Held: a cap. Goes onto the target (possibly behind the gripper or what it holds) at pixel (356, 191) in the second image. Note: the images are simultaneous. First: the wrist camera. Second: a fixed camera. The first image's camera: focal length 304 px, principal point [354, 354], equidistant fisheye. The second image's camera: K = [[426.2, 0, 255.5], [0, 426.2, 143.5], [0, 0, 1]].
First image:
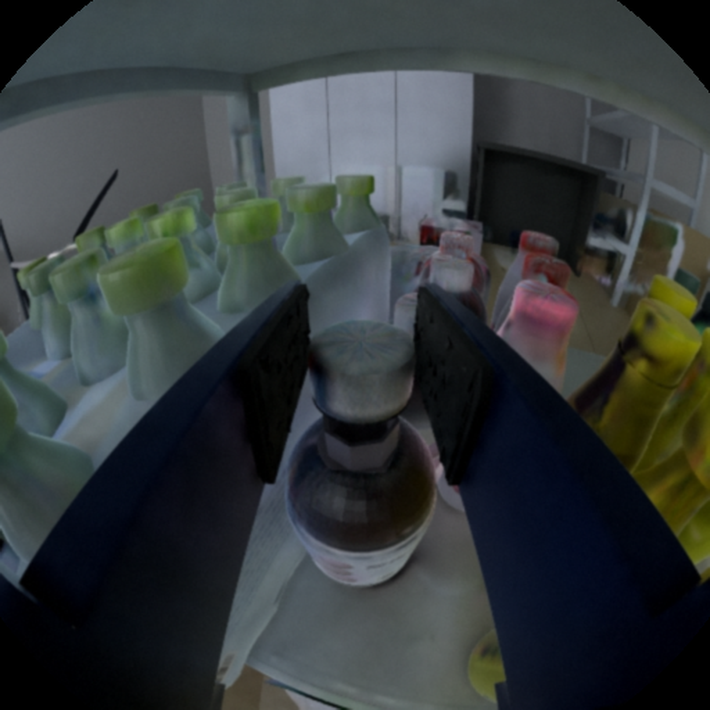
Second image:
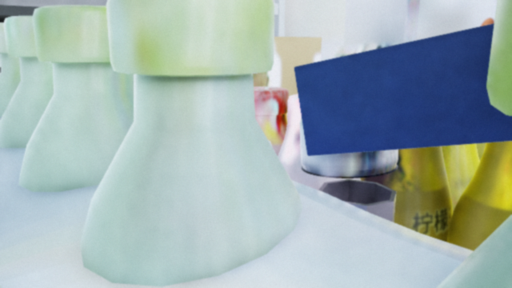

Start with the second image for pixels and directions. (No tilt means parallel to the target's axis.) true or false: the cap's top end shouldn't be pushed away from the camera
true
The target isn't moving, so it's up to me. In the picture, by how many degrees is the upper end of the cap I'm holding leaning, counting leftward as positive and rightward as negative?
4°
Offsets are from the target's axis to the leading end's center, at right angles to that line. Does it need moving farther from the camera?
No.
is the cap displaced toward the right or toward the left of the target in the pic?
toward the left
